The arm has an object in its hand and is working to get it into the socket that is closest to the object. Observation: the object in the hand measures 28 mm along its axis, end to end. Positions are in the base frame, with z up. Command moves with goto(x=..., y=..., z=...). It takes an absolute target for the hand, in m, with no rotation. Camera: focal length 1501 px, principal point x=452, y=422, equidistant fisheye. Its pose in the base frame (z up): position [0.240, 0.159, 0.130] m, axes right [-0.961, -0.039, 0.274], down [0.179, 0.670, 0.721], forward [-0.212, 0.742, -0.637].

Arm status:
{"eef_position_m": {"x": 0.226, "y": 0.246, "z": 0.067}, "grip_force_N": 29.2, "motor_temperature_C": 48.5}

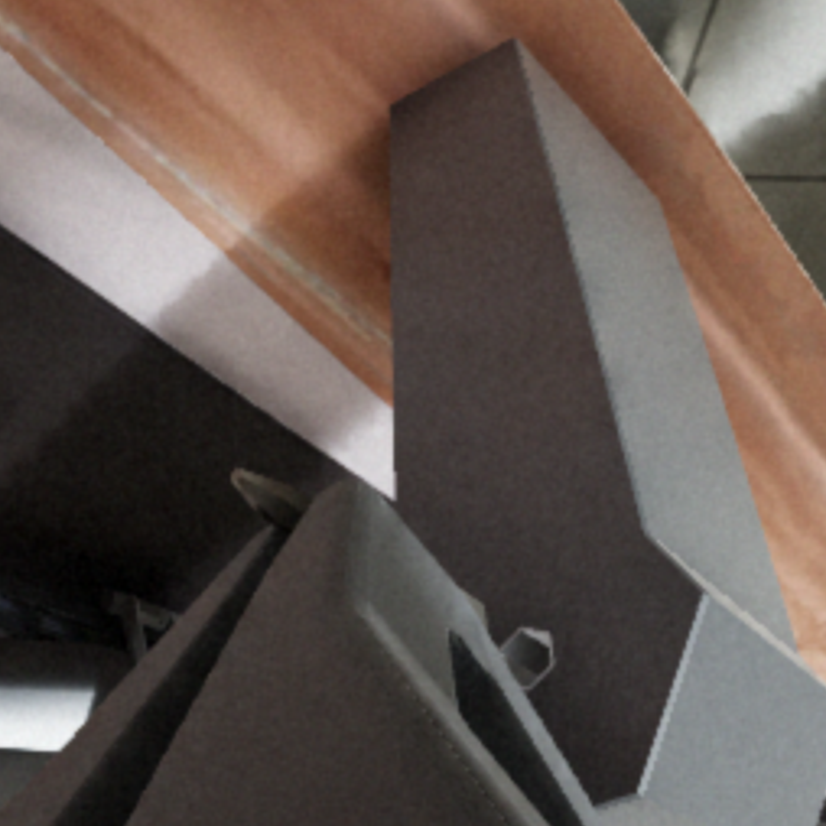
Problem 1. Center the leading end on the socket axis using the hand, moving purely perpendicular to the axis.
goto(x=0.225, y=0.245, z=0.069)
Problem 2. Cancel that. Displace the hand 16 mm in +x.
goto(x=0.242, y=0.246, z=0.067)
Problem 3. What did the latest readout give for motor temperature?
48.5 C
